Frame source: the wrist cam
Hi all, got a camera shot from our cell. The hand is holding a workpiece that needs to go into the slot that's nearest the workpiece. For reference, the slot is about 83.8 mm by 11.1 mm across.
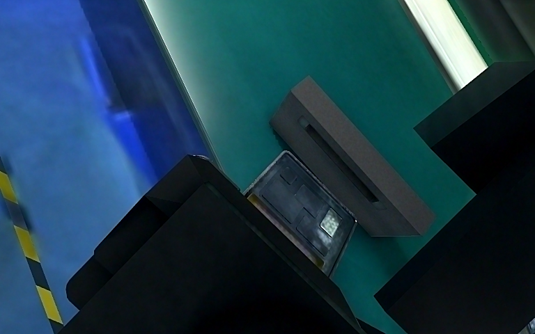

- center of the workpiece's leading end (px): x=320, y=185
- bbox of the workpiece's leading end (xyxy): [283, 149, 358, 221]
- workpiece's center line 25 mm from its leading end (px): x=306, y=206
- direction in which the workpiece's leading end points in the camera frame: [0.53, -0.55, 0.64]
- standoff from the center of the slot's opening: 26.8 mm
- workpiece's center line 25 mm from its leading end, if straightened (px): x=299, y=207
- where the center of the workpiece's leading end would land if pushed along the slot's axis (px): x=341, y=164
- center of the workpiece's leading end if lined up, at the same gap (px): x=320, y=185
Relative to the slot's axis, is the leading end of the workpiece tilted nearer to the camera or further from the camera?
further
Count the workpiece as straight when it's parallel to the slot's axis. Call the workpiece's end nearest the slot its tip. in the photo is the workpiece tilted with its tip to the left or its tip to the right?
left
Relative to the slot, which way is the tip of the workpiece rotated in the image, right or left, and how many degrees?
Left, 7 degrees
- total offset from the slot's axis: 0.4 mm
